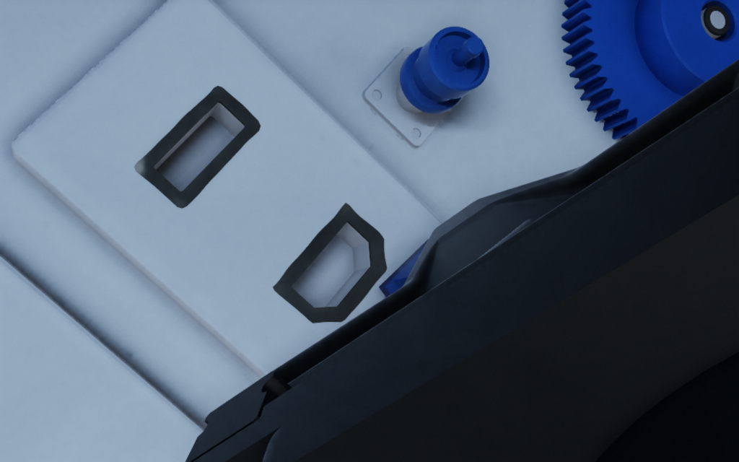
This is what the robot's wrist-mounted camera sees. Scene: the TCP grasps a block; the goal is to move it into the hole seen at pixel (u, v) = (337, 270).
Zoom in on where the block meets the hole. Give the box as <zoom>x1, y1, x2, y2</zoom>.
<zoom>250, 62, 650, 462</zoom>
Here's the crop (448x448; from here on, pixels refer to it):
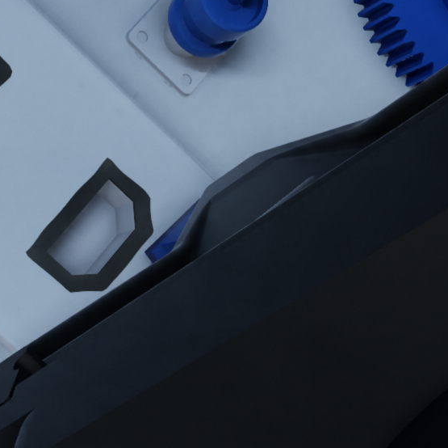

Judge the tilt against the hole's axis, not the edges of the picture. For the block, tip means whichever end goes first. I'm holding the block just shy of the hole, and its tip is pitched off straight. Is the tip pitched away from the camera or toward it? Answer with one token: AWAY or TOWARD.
TOWARD

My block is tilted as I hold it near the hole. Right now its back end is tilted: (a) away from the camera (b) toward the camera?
a

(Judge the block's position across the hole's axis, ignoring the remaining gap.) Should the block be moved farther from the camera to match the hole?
No

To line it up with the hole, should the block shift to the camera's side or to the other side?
the camera's side

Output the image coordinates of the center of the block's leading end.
[184, 241]

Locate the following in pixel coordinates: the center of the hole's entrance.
[97, 233]

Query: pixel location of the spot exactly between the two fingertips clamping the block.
[260, 200]

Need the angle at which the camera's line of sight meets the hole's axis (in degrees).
18°

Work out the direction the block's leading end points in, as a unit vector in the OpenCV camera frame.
[-0.52, 0.16, 0.84]

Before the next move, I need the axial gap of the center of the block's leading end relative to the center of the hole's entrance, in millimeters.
4.3 mm

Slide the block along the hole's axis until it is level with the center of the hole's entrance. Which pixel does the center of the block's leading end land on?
[176, 243]
